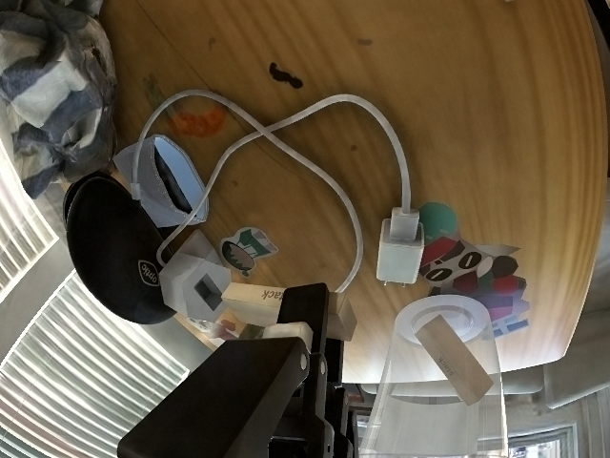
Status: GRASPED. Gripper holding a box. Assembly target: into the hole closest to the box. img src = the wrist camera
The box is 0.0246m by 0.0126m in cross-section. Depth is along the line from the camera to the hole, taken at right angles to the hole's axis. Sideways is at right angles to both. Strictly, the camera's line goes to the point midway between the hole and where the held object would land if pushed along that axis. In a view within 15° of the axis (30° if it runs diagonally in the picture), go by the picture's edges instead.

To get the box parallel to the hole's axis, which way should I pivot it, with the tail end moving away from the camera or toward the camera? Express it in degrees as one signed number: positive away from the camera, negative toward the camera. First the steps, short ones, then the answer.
If it were straight, the box would be seen about 43° from end-on
It's seen about 46° from end-on
Its tail end leans 46 - 43 = 3° away from the camera, so its leading end points toward the camera
Answer: -3
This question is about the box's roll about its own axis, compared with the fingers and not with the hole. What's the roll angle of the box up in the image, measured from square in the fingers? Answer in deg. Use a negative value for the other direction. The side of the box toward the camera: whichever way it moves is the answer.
1
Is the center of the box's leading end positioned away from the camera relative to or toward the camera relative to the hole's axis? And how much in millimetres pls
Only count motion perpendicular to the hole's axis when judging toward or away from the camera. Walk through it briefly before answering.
Leading end at (235, 302), hole at (209, 292)
Gap along the axis ≈ 30.8 mm
Pushed straight in, it lands at (207, 291)
Its miss has a component of 2.3 px toward the camera
Scale that way ≈ 1.12 px/mm
Offset = 2.3 / 1.12 = 2.1 mm
Answer: Toward, 2.1 mm
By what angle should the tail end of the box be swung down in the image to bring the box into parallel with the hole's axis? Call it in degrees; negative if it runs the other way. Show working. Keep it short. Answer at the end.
Leading end at (235, 302)
50 mm back along its center line: (303, 313)
If it were straight, that would be at (298, 324)
The difference has a component of 12.0 px up in the image
At about 1.91 px/mm, that's 12.0 / 1.91 = 6.3 mm
Its tail end leans asin(6.3 / 50) = 7° that way, so its leading end points down in the image
Answer: 7
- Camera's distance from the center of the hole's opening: 20.5 cm
